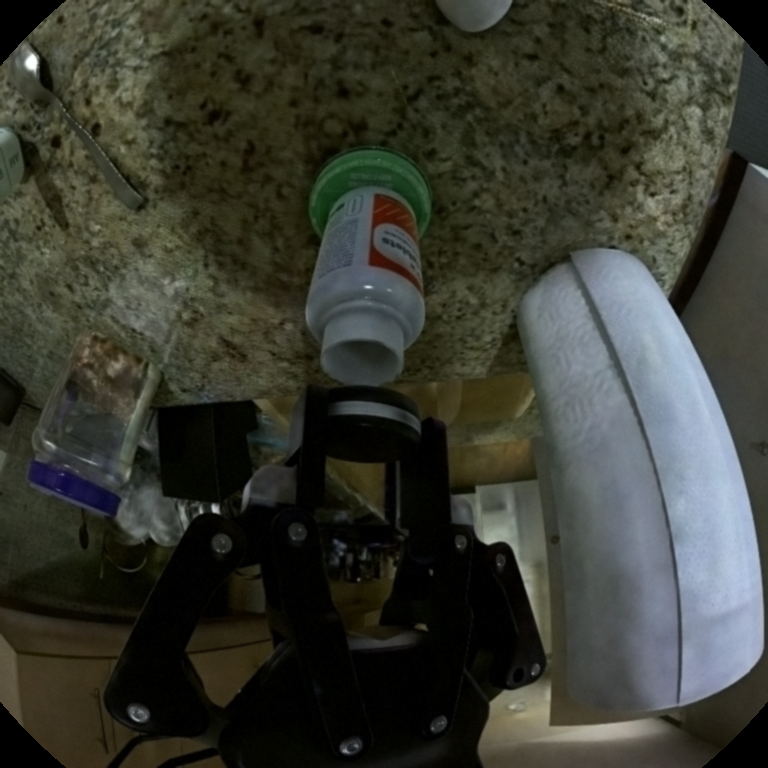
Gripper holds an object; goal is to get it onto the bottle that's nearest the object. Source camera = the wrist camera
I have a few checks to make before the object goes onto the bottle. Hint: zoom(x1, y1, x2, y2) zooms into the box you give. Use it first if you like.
zoom(290, 280, 480, 470)
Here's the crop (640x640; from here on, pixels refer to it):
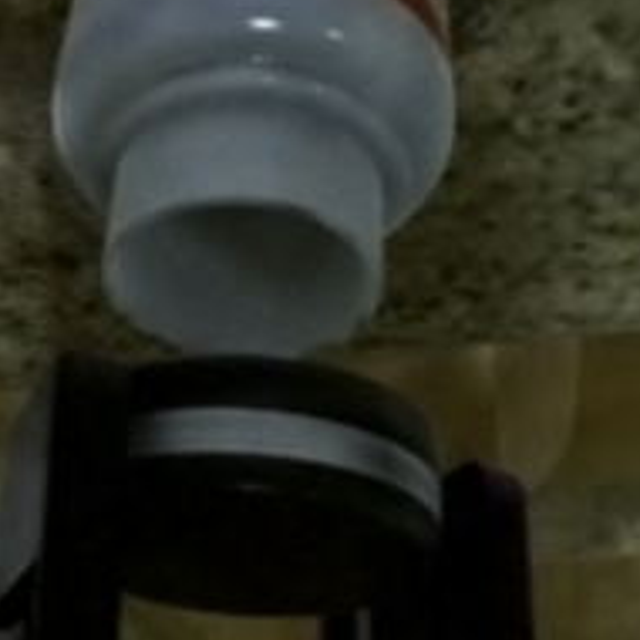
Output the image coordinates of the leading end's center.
[252, 440]
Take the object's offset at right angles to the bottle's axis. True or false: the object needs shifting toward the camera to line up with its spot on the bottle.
True
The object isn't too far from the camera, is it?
Yes, it is.
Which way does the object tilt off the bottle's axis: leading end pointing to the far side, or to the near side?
Near side
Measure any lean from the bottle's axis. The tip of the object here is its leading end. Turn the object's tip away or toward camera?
away
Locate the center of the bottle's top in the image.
[241, 287]
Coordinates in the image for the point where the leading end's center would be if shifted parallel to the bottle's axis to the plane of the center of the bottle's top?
[258, 309]
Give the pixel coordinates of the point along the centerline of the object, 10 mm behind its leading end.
[246, 528]
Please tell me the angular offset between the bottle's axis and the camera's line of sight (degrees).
55°
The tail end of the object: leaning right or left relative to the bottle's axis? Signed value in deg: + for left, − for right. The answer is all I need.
1
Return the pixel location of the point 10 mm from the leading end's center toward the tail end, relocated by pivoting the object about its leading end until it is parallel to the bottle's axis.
[248, 526]
